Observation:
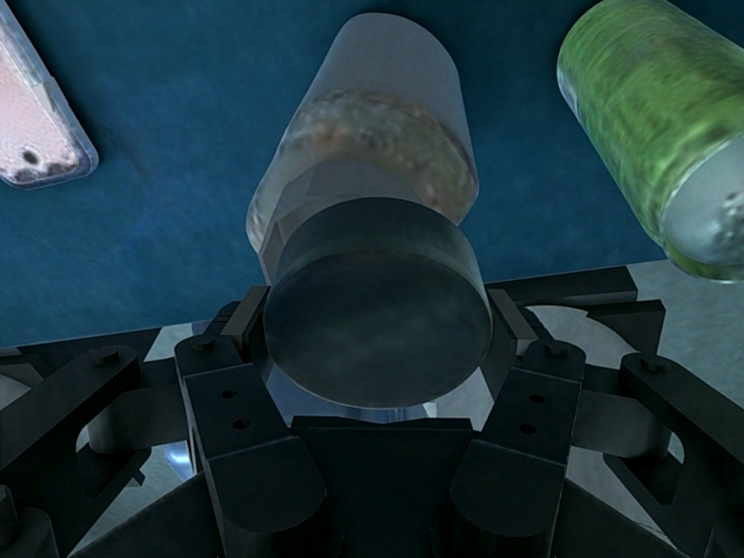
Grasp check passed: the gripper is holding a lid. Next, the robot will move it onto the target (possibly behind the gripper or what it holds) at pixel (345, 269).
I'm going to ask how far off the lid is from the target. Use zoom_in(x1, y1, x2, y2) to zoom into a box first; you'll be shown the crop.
zoom_in(200, 10, 650, 460)
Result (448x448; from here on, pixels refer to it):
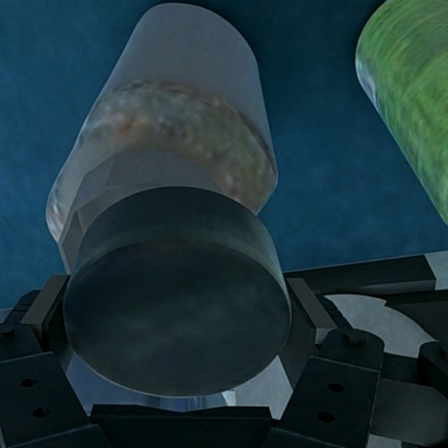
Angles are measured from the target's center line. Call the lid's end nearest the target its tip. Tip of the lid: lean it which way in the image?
Right
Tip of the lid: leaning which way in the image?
Left
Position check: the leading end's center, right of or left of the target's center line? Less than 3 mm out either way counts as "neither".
Right
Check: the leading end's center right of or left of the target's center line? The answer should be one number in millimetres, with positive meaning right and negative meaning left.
10.7
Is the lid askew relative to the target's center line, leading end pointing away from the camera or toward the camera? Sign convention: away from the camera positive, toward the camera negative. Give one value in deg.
1
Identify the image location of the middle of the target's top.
(144, 258)
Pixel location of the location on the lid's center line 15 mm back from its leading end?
(177, 306)
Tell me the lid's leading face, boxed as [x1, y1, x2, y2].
[77, 185, 277, 341]
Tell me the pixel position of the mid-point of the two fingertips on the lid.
(176, 308)
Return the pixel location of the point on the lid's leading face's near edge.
(192, 185)
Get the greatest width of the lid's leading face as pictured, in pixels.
200
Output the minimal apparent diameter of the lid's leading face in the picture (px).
155
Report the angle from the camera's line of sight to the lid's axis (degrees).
39
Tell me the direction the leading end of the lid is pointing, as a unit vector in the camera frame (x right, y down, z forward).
[0.01, -0.63, 0.78]
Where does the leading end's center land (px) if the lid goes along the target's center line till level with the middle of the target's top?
(178, 260)
